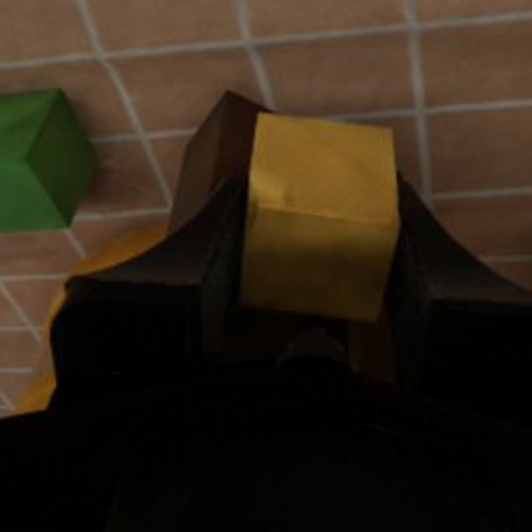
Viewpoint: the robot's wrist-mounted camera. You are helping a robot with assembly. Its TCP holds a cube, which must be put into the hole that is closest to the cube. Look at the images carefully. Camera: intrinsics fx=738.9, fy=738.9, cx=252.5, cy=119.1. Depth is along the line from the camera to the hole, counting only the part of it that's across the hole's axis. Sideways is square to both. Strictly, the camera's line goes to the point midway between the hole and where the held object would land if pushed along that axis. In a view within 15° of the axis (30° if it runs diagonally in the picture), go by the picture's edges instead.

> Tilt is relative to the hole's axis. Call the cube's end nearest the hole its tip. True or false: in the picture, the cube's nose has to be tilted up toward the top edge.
True
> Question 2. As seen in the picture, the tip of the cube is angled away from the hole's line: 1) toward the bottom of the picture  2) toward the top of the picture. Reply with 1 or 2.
1
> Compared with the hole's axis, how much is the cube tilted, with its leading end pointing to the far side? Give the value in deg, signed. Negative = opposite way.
10
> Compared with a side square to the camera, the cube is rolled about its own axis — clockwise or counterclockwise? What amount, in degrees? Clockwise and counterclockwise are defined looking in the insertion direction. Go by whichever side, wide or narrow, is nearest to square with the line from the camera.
6 deg counterclockwise
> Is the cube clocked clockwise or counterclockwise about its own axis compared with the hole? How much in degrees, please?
1 deg clockwise
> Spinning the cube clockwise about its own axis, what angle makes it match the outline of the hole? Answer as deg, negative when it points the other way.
-1
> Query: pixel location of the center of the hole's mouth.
[291, 278]
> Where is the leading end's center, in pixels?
[309, 262]
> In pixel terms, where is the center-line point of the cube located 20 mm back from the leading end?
[319, 208]
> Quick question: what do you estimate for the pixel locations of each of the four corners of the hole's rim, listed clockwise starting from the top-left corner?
[240, 200], [348, 247], [348, 362], [224, 315]
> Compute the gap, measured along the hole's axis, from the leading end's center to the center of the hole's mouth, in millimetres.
9
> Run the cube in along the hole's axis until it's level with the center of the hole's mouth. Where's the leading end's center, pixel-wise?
[291, 279]
